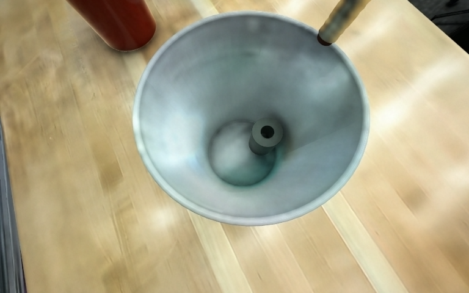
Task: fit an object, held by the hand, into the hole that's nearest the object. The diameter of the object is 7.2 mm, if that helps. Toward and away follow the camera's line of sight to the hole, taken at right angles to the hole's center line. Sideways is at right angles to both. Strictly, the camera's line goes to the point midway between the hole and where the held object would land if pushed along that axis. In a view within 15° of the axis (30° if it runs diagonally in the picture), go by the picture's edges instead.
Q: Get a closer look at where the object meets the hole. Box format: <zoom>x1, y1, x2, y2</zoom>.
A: <zoom>190, 0, 360, 170</zoom>
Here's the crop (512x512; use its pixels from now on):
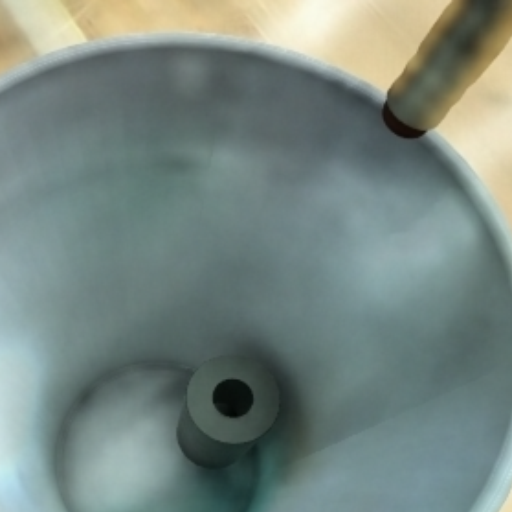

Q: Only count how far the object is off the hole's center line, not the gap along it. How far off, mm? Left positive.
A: -1 mm

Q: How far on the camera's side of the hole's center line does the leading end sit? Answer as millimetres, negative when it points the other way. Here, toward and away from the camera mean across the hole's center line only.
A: -9

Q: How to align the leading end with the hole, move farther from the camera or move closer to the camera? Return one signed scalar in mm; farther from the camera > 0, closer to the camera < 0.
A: -9

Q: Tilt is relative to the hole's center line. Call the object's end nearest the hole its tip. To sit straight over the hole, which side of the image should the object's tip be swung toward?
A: Right

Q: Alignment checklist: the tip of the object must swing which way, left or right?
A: right

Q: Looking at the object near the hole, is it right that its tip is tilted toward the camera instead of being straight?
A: Yes

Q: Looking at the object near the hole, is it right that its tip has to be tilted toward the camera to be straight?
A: No
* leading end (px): (400, 123)
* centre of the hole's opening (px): (232, 397)
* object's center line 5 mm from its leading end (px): (434, 80)
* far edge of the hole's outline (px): (242, 381)
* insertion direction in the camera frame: [0.03, 0.23, 0.97]
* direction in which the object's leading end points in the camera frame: [-0.18, 0.29, 0.94]
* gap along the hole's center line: 82 mm
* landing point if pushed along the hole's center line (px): (250, 375)
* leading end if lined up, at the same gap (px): (361, 172)
